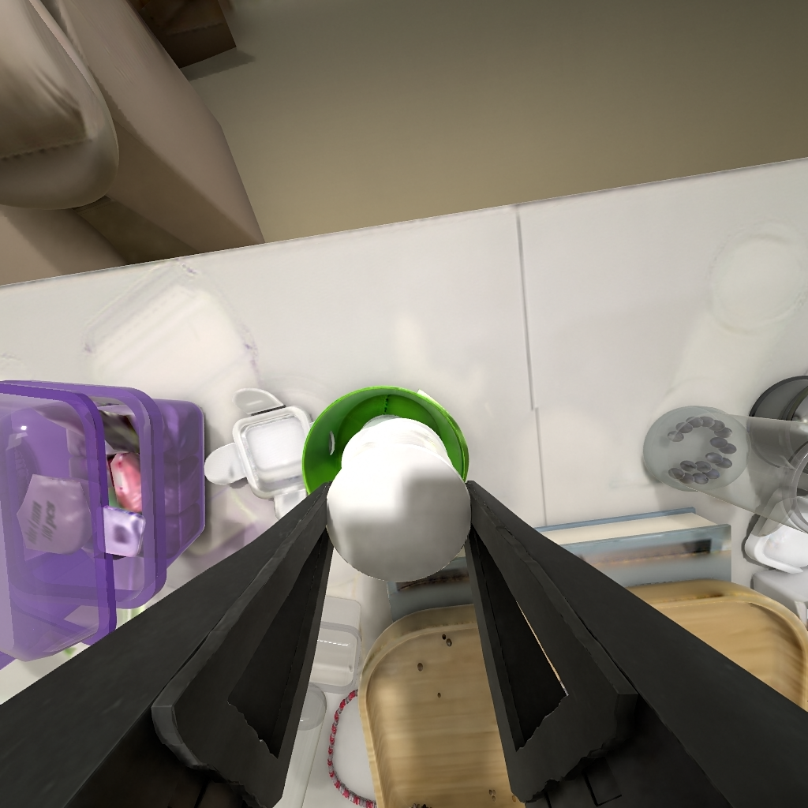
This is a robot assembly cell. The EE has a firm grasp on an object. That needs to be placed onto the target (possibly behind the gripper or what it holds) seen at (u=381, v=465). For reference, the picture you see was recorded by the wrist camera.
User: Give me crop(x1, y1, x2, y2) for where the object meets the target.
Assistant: crop(290, 340, 510, 560)
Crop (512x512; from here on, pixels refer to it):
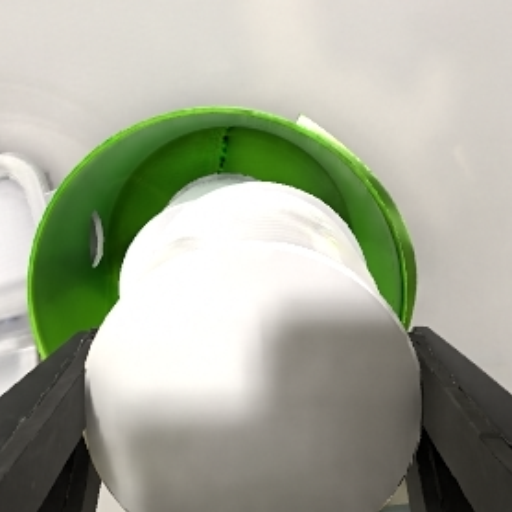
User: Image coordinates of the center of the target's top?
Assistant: (212, 291)
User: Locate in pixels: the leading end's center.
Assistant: (257, 289)
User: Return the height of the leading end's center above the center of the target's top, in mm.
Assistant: 22 mm
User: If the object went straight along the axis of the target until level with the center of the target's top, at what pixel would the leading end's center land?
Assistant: (260, 259)
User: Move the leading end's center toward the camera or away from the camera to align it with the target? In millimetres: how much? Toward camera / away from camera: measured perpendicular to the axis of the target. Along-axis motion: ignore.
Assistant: away, 11 mm
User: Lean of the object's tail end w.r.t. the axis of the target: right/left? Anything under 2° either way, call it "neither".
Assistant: neither
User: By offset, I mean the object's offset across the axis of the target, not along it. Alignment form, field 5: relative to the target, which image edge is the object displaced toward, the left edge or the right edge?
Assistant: Right edge
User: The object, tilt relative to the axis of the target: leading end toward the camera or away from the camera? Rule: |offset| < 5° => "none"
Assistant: none
